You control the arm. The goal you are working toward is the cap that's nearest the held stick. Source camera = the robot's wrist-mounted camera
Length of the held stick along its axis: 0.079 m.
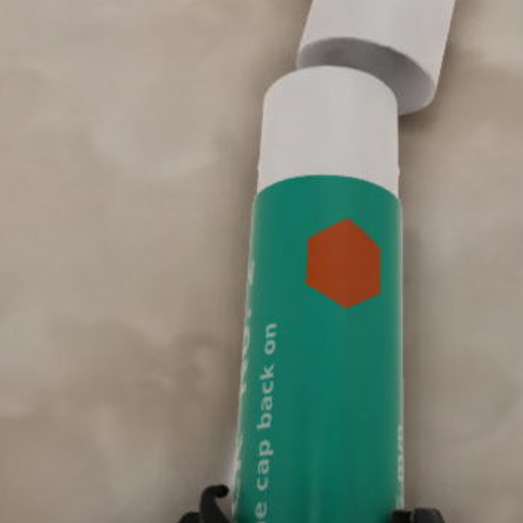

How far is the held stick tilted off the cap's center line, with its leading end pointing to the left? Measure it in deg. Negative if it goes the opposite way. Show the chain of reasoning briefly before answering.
Leading end at (330, 104)
50 mm back along its center line: (318, 481)
If it were straight, that would be at (233, 474)
The difference has a component of 83.4 px to the right
At about 8.69 px/mm, that's 83.4 / 8.69 = 9.6 mm
Its tail end leans asin(9.6 / 50) = 11° that way, so its leading end points to the left
So: 11
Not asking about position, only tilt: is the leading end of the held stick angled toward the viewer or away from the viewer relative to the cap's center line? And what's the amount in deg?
Away, 6 degrees
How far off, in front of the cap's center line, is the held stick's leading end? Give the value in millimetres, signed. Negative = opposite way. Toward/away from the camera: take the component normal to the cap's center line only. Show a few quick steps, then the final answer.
Leading end at (330, 104), cap at (365, 78)
Gap along the axis ≈ 4.8 mm
Pushed straight in, it lands at (338, 73)
Its miss has a component of 1.7 px away from the viewer
Scale that way ≈ 3.69 px/mm
Offset = 1.7 / 3.69 = 0.5 mm
So: -0.5
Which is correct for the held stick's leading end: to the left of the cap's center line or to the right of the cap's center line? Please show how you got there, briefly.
Leading end at (330, 104), cap at (365, 78)
Gap along the axis ≈ 4.8 mm
Pushed straight in, it lands at (338, 73)
Its miss has a component of 26.8 px to the left
Scale that way ≈ 7.38 px/mm
Offset = 26.8 / 7.38 = 3.6 mm
So: Left
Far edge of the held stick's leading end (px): (324, 138)
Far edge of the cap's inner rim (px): (356, 109)
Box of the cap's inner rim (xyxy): [300, 39, 431, 113]
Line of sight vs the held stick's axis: 57 degrees
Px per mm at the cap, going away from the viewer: 3.7
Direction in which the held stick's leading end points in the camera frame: [0.02, -0.92, 0.39]
